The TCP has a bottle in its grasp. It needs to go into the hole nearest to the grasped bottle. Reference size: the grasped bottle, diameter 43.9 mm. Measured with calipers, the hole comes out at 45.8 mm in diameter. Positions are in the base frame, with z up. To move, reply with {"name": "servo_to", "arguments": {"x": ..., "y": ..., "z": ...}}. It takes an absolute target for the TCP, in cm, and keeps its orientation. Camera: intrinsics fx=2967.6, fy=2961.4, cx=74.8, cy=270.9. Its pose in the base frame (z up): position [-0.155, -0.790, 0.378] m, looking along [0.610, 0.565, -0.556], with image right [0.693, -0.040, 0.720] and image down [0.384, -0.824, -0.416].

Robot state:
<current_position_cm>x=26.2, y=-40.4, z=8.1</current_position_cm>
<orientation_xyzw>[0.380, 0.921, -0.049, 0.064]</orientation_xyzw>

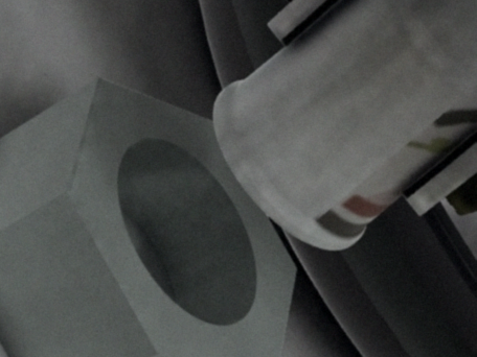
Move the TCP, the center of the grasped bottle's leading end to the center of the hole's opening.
{"name": "servo_to", "arguments": {"x": 26.0, "y": -40.8, "z": 5.4}}
